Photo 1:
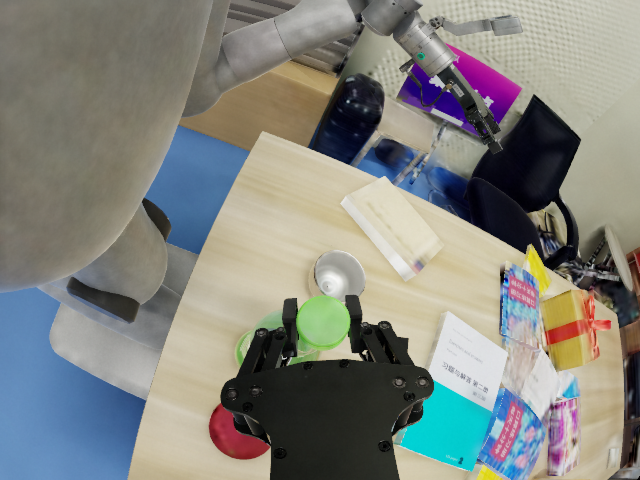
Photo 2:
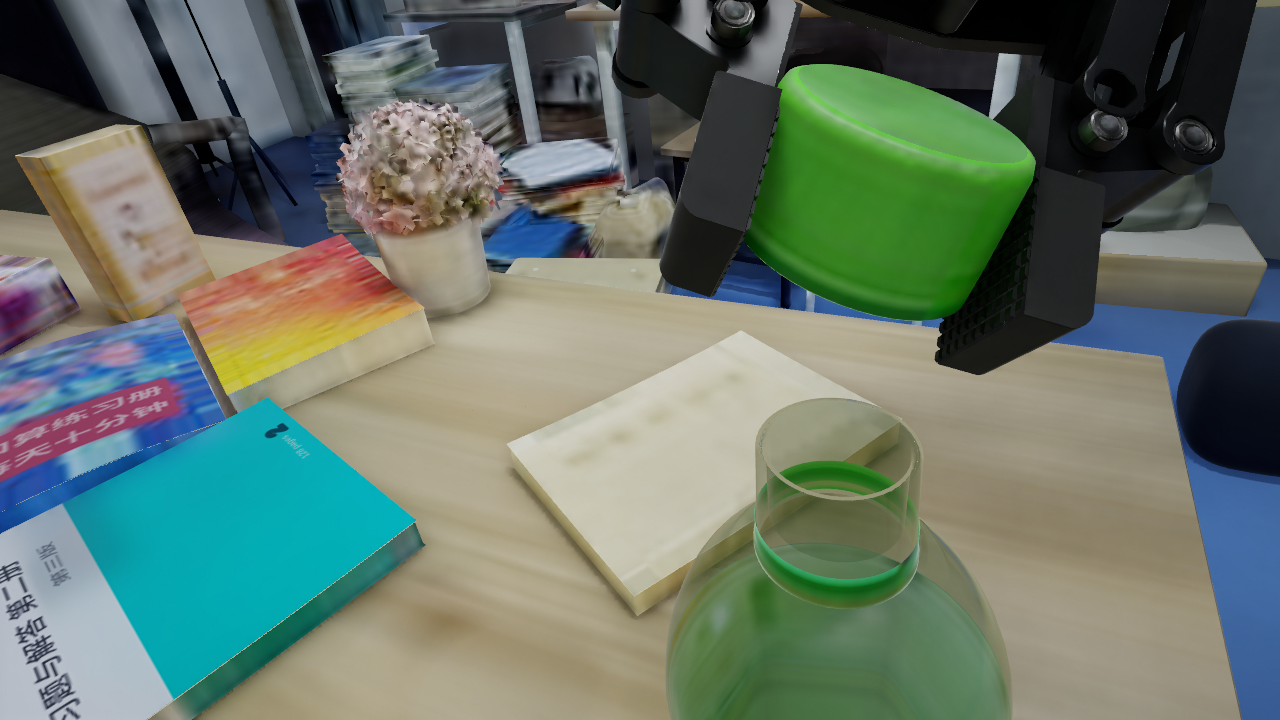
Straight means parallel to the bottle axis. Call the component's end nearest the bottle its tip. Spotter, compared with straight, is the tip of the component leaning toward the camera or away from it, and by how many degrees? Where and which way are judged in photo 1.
Away from the camera, 17.7°
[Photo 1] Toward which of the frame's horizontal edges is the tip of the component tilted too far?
Toward the bottom edge
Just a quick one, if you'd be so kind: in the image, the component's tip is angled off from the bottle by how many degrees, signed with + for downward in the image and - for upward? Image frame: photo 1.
+9.8°
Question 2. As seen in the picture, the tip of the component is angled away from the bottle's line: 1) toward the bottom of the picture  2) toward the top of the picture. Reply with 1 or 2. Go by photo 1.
1
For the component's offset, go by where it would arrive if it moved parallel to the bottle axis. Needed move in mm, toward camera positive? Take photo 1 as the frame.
1.1 mm
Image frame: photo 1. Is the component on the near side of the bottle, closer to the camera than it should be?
No
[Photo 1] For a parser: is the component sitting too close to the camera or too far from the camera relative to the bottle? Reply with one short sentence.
It is too far from the camera.
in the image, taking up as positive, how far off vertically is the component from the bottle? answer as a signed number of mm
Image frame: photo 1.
+1.3 mm
